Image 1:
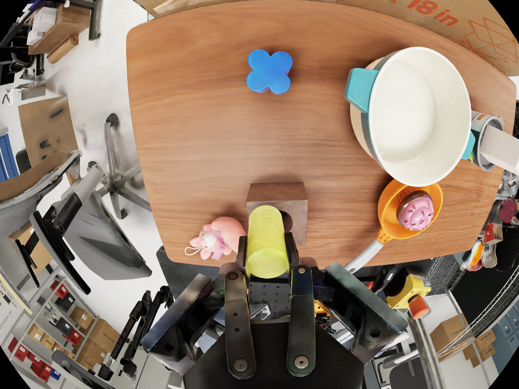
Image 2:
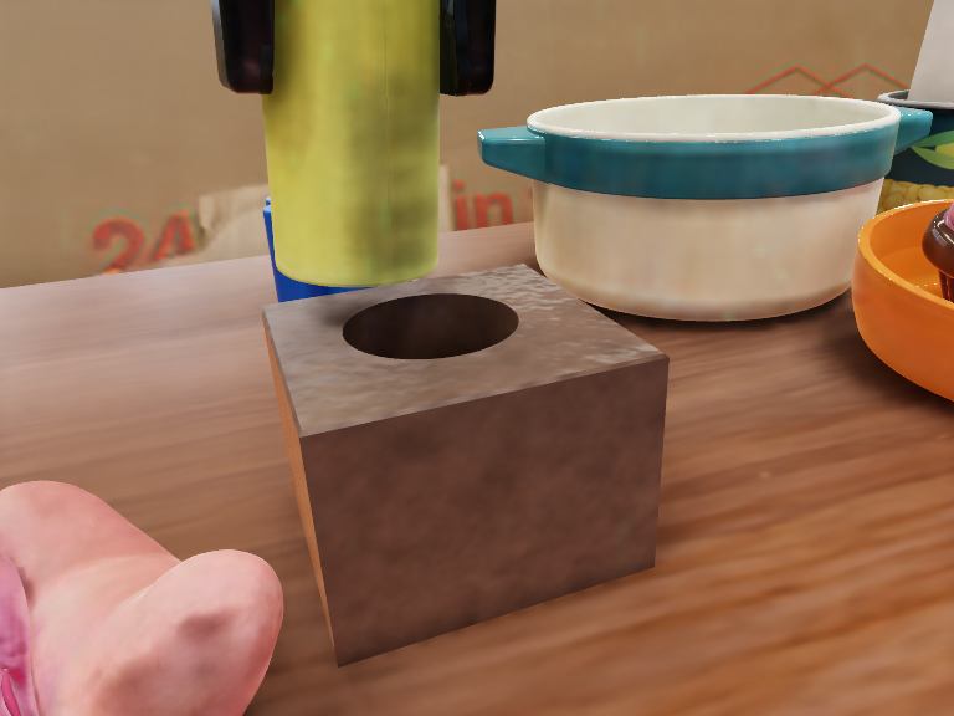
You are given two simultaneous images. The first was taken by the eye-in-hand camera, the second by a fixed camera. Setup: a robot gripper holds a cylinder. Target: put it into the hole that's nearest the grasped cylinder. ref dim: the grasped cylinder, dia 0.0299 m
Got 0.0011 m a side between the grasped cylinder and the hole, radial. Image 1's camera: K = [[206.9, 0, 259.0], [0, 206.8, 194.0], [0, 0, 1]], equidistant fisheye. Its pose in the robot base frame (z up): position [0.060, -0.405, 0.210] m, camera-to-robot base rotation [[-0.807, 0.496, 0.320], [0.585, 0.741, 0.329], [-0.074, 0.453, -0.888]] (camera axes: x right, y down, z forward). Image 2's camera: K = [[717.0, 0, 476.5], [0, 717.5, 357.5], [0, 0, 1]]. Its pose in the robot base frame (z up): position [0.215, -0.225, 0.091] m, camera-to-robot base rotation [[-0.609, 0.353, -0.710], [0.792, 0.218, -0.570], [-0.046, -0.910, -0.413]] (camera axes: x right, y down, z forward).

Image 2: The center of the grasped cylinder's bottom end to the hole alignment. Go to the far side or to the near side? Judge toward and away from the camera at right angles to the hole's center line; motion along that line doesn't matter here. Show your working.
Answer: Image 2: leading end at (358, 264), hole at (430, 322)
Image 1: leading end at (265, 219), hole at (276, 223)
Let g be the gap along the axis, d the offset away from image 2's camera, and s the offset to the right in image 2
s ≈ -12.2 mm
In image 2 it looks 11.9 mm out along the axis: 0.93 g + 0.36 d + 0.02 s = 11.9
In image 1 it looks -4.3 mm out along the axis: 0.57 g - 0.8 d + 0.15 s = -4.3
Solving: g = 9.3 mm, d = 9.7 mm
Answer: Near side

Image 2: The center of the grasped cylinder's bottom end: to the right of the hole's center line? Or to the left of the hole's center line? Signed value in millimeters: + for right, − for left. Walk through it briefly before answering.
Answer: Leading end at (358, 264), hole at (430, 322)
Gap along the axis ≈ 9.2 mm
Pushed straight in, it lands at (363, 310)
Its miss has a component of 65.4 px left
Scale that way ≈ 5.37 px/mm
Offset = 65.4 / 5.37 = 12.2 mm
Answer: -12.2
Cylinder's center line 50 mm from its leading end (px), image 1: (267, 257)
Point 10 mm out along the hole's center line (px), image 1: (276, 229)
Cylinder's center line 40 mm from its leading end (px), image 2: (349, 29)
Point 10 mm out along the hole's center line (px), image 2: (426, 270)
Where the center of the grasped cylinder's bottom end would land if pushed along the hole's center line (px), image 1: (266, 213)
